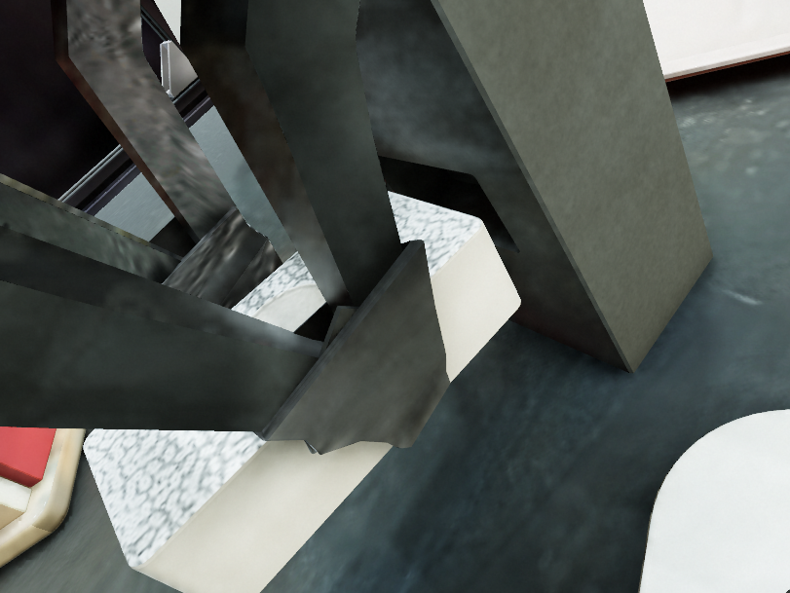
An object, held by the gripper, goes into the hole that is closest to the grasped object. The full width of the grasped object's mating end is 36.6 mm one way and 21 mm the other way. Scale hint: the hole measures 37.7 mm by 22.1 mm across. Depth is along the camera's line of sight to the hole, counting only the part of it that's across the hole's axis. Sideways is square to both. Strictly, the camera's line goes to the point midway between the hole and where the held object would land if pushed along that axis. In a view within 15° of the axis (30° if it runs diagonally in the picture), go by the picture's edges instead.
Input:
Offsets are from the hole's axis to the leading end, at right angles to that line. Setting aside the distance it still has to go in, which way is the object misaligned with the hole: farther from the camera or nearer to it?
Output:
Nearer
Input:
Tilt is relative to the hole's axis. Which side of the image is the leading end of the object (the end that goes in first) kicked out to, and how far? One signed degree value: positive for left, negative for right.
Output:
-5°
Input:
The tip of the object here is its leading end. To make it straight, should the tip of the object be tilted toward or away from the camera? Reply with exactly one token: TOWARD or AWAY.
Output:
TOWARD
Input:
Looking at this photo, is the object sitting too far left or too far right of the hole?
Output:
It's sitting too far right.
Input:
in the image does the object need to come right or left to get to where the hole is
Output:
left
